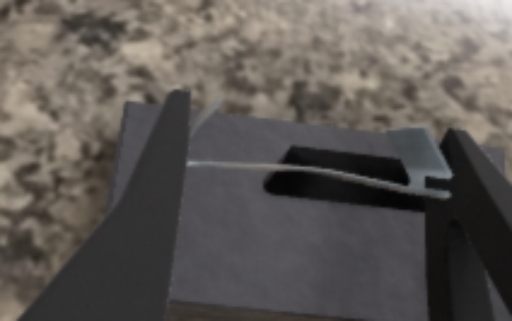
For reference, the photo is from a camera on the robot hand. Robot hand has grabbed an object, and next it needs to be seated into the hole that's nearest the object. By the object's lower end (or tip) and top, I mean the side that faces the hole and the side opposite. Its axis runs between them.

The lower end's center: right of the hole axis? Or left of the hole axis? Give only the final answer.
left
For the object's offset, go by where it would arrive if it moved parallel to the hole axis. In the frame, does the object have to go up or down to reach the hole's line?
It has to go up in the frame.
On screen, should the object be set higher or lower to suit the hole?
higher
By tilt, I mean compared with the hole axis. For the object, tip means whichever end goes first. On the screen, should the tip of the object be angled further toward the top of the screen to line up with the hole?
No
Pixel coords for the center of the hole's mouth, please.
(364, 179)
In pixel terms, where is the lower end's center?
(296, 147)
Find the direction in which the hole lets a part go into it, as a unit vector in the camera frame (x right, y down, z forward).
[-0.16, 0.51, 0.84]
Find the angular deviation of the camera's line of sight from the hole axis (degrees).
22°
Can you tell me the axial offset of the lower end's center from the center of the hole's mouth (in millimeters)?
40.0 mm
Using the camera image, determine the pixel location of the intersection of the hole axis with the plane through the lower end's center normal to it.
(412, 120)
